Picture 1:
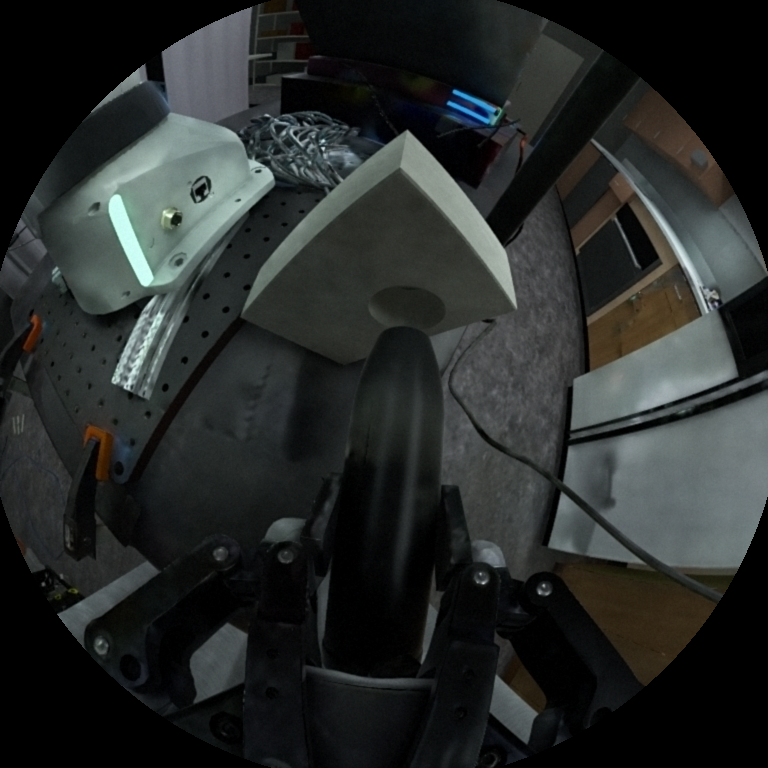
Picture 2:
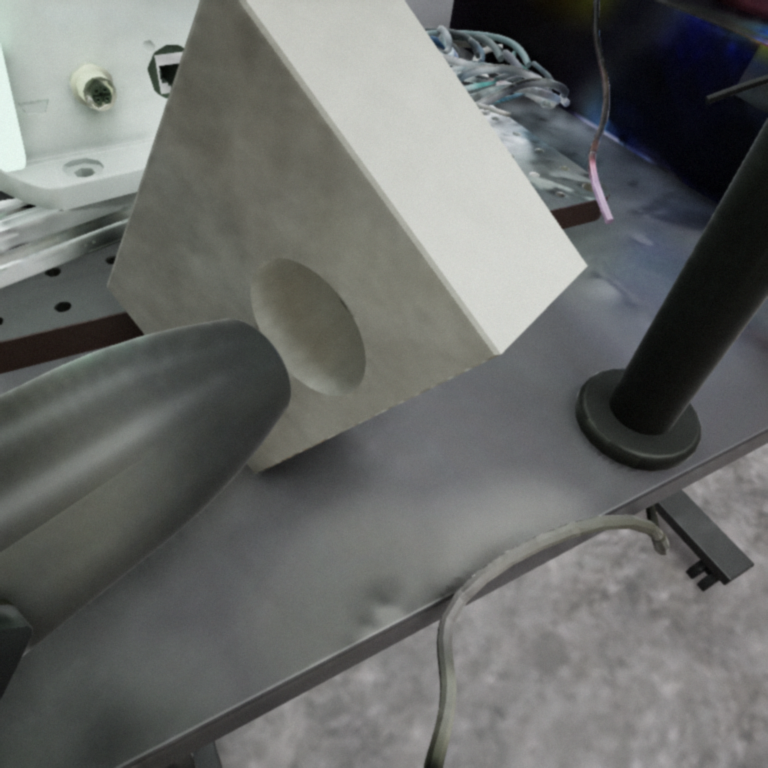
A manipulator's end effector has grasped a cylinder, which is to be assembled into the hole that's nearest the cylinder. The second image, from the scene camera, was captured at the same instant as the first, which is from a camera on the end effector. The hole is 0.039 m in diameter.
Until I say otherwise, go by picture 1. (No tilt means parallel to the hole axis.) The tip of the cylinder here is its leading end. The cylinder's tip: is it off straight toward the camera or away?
Away, by 3°.
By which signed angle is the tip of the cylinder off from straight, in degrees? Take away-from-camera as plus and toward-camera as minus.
+3°
